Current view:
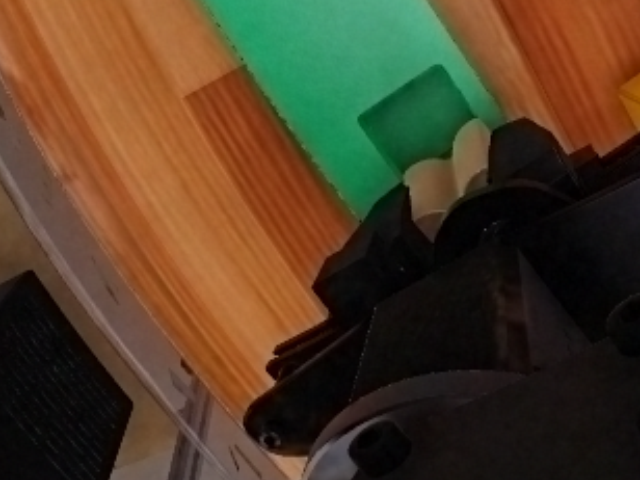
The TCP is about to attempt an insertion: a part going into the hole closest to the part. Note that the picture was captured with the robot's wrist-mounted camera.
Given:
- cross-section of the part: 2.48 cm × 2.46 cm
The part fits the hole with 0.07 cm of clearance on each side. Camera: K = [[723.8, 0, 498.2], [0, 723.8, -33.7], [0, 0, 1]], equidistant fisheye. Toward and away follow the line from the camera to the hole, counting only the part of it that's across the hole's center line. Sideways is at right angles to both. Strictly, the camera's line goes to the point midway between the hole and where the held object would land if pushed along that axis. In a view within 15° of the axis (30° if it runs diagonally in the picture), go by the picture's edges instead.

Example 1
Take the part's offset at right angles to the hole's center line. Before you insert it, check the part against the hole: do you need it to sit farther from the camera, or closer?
Closer
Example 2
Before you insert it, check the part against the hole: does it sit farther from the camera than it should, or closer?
Farther
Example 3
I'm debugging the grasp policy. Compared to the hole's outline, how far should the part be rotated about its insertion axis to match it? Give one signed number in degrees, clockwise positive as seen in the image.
8°
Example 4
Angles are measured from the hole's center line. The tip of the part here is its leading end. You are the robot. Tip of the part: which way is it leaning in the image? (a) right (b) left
a
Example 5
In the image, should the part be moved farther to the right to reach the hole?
No
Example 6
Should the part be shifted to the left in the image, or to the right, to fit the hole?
It should be shifted to the left.
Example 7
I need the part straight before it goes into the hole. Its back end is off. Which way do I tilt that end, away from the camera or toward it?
Toward the camera.
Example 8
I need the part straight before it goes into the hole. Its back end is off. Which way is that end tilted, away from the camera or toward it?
Away from the camera.
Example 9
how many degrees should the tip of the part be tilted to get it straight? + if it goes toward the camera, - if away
-7°
